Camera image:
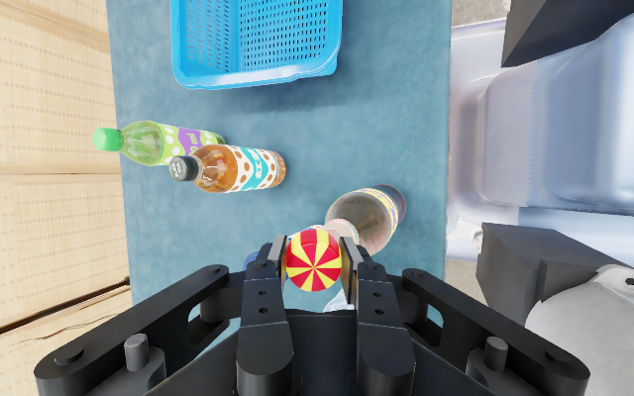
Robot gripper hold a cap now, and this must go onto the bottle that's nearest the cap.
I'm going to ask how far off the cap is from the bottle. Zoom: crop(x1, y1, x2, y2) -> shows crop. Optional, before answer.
crop(270, 190, 370, 290)
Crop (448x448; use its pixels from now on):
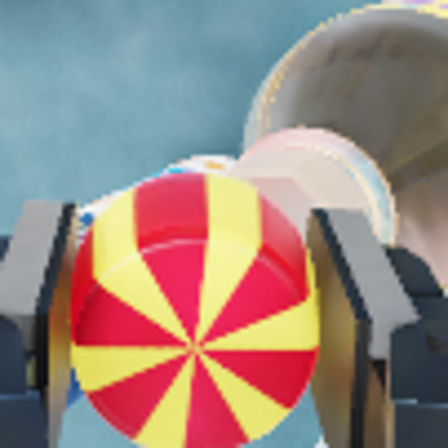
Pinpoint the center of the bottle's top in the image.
[267, 246]
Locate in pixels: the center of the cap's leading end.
[192, 285]
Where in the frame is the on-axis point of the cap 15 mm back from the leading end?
[194, 336]
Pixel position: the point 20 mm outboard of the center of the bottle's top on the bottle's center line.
[217, 282]
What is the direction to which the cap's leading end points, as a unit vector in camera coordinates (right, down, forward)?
[-0.03, -0.21, 0.98]
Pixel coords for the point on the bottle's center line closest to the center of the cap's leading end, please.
[192, 301]
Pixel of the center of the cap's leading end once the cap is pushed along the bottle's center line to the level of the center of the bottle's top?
[268, 231]
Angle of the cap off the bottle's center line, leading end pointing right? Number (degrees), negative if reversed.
-24.7
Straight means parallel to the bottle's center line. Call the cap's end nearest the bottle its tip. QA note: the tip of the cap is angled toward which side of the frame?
Left
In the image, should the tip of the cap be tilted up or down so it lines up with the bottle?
down
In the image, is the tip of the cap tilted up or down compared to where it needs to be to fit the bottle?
up
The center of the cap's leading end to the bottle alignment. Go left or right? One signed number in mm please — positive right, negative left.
0
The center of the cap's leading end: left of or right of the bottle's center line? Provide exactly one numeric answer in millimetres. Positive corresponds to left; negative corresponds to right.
0
